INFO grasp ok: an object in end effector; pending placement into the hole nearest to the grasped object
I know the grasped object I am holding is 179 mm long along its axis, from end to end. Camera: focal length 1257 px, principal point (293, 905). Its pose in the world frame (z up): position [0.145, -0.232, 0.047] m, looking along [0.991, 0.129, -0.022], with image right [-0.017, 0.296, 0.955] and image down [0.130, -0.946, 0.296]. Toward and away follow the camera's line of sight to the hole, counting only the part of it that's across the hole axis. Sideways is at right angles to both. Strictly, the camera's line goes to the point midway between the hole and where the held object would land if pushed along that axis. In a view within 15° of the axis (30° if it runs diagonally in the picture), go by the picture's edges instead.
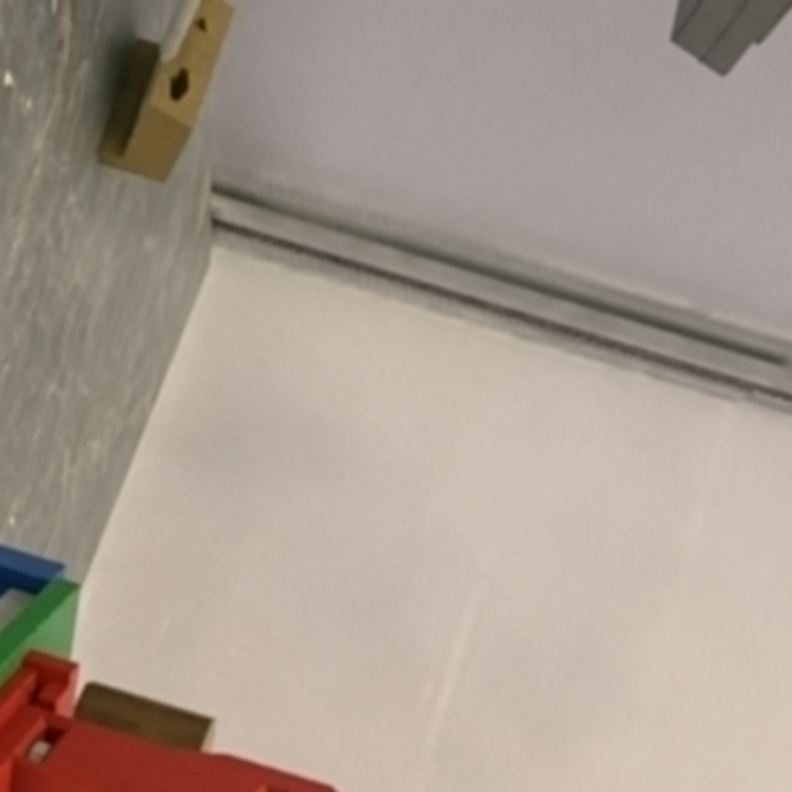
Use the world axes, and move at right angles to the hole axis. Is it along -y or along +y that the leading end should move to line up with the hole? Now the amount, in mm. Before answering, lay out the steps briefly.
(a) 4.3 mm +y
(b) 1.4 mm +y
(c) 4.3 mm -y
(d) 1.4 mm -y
Move right ≈ 9.5 mm, along [0.38, -0.08, 0.92]
Move farther from the camera ≈ -3.5 mm, along [0.03, 1.00, 0.07]
y: 9.5 × -0.08 + -3.5 × 1.0 = -4.3 mm
Answer: c

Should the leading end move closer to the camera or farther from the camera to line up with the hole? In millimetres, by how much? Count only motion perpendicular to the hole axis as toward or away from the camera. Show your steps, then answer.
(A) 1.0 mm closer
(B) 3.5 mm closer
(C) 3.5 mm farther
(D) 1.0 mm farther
Leading end at (164, 58), hole at (179, 84)
Gap along the axis ≈ 3.0 mm
Pushed straight in, it lands at (162, 62)
Its miss has a component of 7.7 px farther from the camera
Scale that way ≈ 2.17 px/mm
Offset = 7.7 / 2.17 = 3.5 mm
Answer: B

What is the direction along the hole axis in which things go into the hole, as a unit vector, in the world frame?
[0.93, 0.00, -0.38]

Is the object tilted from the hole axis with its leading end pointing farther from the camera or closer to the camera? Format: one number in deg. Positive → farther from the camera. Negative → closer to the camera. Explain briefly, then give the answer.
Leading end at (164, 58)
20 mm back along its center line: (181, 18)
If it were straight, that would be at (178, 26)
The difference has a component of 9.7 px farther from the camera
At about 2.25 px/mm, that's 9.7 / 2.25 = 4.3 mm
Its tail end leans asin(4.3 / 20) = 12° that way, so its leading end points closer to the camera
Answer: -12

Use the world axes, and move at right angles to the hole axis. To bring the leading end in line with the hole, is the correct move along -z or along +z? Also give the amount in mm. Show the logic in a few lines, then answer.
Move right ≈ 9.5 mm, along [0.38, -0.08, 0.92]
Move farther from the camera ≈ -3.5 mm, along [0.03, 1.00, 0.07]
z: 9.5 × 0.92 + -3.5 × 0.07 = 8.5 mm
Answer: +z, 8.5 mm

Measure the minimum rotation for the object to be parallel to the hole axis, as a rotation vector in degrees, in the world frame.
[5, 0, 12]

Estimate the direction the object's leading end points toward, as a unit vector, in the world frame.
[0.90, -0.22, -0.37]
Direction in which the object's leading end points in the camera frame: [-0.44, 0.21, 0.87]
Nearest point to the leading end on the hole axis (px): (181, 79)
